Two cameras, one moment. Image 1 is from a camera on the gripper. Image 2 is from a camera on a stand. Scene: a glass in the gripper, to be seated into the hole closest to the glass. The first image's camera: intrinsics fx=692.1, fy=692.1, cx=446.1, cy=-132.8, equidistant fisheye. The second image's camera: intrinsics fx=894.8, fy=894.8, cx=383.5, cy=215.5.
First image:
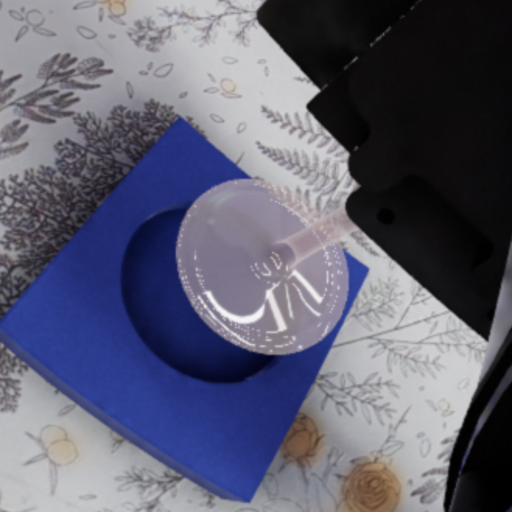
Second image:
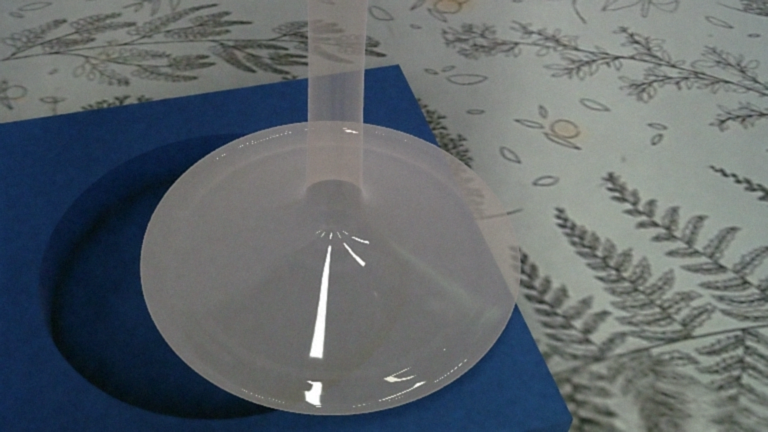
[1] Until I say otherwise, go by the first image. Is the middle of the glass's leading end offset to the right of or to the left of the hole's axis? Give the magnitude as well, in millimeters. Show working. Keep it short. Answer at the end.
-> Leading end at [264, 265], hole at [215, 290]
Gap along the axis ≈ 6.1 mm
Pushed straight in, it lands at [257, 269]
Its miss has a component of 39.0 px right
Scale that way ≈ 2.58 px/mm
Offset = 39.0 / 2.58 = 15.1 mm
Final answer: right, 15.1 mm
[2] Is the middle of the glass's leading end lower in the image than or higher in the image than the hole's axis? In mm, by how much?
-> higher, 13.7 mm
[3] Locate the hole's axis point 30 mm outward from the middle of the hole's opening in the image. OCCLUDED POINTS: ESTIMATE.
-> [248, 273]
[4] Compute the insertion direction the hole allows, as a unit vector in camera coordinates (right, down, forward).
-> [-0.61, 0.64, 0.47]
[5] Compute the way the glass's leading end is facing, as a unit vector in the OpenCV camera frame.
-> [-0.61, 0.64, 0.46]
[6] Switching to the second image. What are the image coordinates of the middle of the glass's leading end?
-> [333, 253]
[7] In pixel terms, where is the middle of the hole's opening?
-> [229, 256]
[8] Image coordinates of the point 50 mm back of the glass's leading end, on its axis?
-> [336, 31]
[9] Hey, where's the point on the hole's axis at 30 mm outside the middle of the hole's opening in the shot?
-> [215, 142]
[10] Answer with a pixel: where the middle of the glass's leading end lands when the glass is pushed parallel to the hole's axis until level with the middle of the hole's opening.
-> [332, 273]
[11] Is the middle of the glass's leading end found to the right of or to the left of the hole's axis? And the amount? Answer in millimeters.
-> right, 19.6 mm
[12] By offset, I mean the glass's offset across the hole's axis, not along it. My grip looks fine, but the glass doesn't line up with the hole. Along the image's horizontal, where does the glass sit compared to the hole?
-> To the right of it.
